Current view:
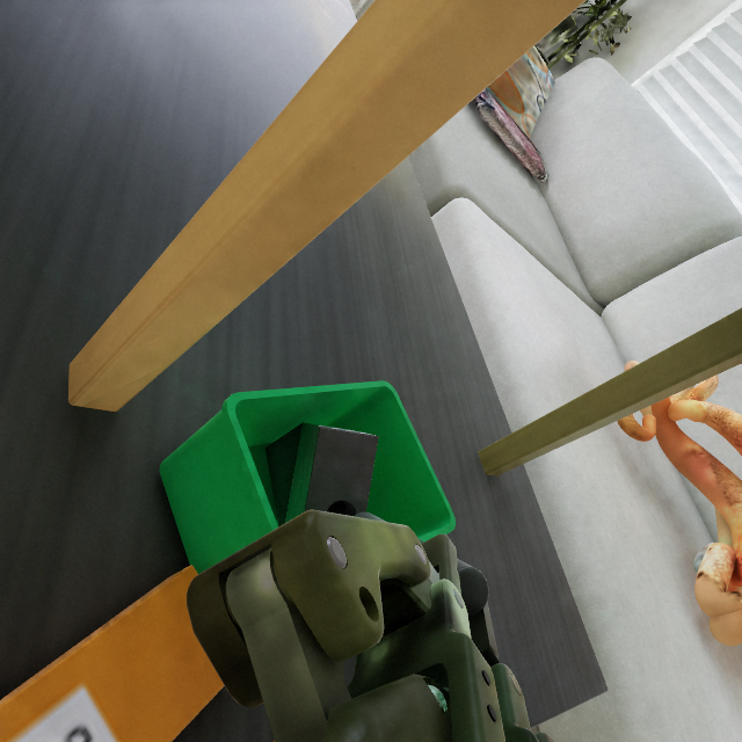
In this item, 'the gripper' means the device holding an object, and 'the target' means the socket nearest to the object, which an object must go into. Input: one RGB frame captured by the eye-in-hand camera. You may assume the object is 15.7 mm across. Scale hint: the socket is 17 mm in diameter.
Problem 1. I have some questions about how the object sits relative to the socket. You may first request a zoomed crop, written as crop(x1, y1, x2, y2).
crop(290, 460, 410, 580)
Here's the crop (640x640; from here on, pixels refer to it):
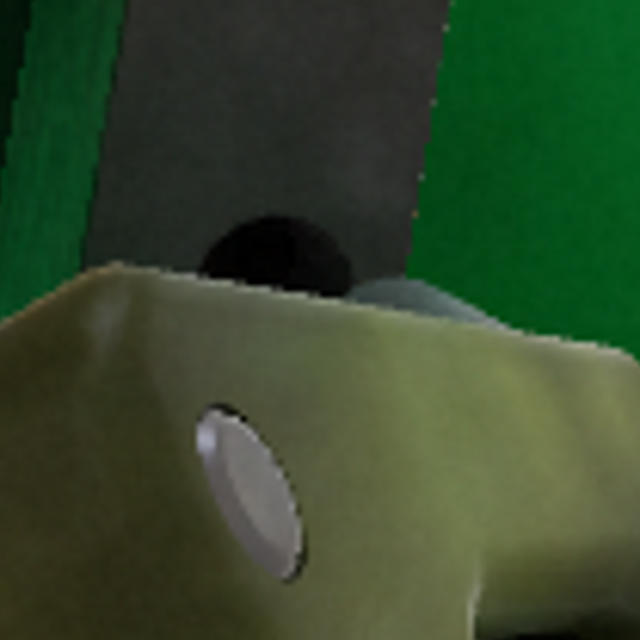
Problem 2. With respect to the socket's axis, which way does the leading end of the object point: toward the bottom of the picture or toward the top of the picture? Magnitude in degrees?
Hard to tell from this view: somewhere between 9 deg up and 19 deg down. A closer look or another angle would help.
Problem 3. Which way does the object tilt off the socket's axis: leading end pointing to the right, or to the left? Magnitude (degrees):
Hard to tell from this view: probably between 12 deg left and 16 deg right. A closer look or another angle would help.
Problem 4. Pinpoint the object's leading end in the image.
(385, 363)
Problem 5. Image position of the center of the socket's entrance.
(273, 303)
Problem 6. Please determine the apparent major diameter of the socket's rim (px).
181
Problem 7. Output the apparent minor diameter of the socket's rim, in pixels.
163
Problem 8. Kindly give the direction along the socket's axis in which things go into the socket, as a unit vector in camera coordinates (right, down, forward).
[-0.30, 0.05, 0.95]
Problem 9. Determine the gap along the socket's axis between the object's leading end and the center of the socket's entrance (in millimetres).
27
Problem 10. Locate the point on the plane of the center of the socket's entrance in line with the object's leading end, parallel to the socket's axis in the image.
(309, 302)
